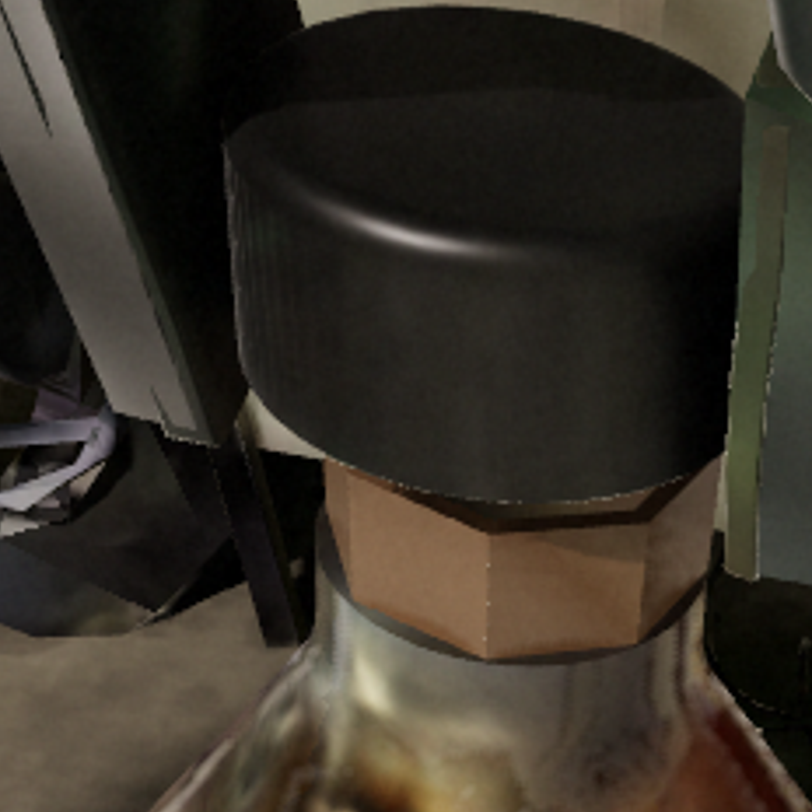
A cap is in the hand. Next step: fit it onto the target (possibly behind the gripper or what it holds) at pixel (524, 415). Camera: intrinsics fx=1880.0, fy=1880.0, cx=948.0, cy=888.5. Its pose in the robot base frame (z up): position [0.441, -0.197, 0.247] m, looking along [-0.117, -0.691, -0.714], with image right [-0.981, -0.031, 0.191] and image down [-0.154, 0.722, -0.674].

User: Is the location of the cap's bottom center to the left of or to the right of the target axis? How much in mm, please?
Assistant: left, 1.0 mm
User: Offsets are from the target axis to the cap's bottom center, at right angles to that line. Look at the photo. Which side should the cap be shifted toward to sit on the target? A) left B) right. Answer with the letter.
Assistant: B
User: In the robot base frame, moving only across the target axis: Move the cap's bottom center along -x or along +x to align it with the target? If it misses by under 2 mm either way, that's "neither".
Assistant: neither
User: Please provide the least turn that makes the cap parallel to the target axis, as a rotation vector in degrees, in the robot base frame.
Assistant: [-1, -1, 0]
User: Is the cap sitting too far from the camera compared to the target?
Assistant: No
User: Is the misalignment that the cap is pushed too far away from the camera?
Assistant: No
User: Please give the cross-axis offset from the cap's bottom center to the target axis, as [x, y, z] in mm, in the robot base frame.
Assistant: [-0.6, -2.5, 0.0]
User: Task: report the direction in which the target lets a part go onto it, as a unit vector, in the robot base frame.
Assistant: [0.00, 0.00, -1.00]
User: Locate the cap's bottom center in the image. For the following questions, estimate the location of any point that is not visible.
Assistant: [509, 358]
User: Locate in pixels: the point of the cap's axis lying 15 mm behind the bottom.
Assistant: [512, 119]
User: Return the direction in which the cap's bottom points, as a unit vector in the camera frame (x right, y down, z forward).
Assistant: [-0.18, 0.69, 0.70]
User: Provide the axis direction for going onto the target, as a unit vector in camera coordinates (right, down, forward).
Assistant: [-0.19, 0.67, 0.71]
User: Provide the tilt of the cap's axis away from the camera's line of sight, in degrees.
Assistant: 58.8°
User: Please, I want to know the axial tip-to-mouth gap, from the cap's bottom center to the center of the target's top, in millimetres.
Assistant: 5.6 mm
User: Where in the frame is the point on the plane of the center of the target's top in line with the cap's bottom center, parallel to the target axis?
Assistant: [507, 435]
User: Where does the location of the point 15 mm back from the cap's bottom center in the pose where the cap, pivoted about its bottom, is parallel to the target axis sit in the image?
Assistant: [515, 121]
